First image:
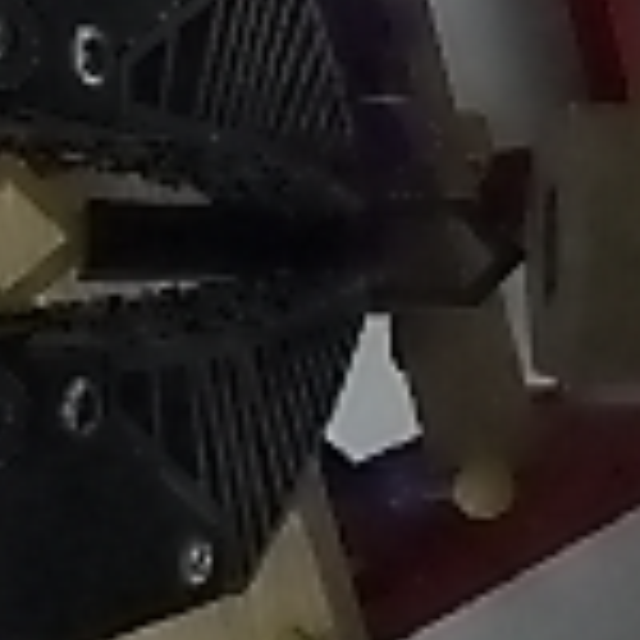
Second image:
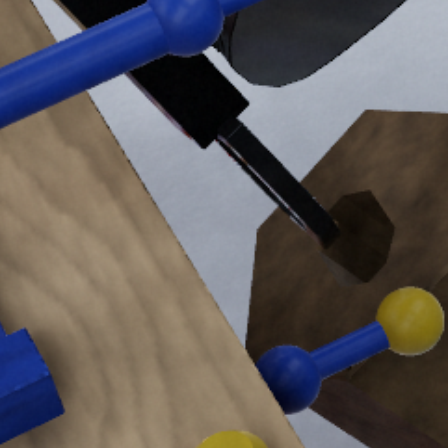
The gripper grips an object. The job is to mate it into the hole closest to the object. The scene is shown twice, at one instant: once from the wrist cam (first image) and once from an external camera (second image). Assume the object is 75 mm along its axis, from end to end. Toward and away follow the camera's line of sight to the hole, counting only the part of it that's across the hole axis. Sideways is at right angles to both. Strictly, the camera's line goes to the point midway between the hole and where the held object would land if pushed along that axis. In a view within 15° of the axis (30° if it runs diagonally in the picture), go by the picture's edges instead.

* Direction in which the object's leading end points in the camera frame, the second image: [0.55, 0.62, 0.57]
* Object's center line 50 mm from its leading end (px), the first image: [137, 242]

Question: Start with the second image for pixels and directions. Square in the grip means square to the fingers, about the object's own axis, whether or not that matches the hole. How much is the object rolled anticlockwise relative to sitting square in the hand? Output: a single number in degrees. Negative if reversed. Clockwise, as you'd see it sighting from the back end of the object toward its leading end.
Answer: 11
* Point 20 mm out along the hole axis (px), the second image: [244, 159]
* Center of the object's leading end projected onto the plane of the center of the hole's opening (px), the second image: [350, 254]
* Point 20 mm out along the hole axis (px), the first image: [403, 241]
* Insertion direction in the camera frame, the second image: [0.66, 0.50, 0.57]

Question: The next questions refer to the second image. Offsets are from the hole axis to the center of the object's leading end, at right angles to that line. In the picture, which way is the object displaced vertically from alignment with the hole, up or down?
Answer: Down
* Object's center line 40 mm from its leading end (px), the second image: [139, 38]
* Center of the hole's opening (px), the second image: [355, 238]

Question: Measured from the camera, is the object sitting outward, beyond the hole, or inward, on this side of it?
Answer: Inward

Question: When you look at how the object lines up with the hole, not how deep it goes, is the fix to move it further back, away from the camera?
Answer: Yes
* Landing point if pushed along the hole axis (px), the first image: [547, 256]
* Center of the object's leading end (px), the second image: [333, 242]
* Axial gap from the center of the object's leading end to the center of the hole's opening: 3.2 mm
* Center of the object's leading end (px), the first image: [524, 256]

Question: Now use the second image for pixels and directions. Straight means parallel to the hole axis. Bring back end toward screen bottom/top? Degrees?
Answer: Toward screen bottom, 9°

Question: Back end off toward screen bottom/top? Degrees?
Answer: Toward screen top, 9°
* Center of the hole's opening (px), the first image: [550, 244]
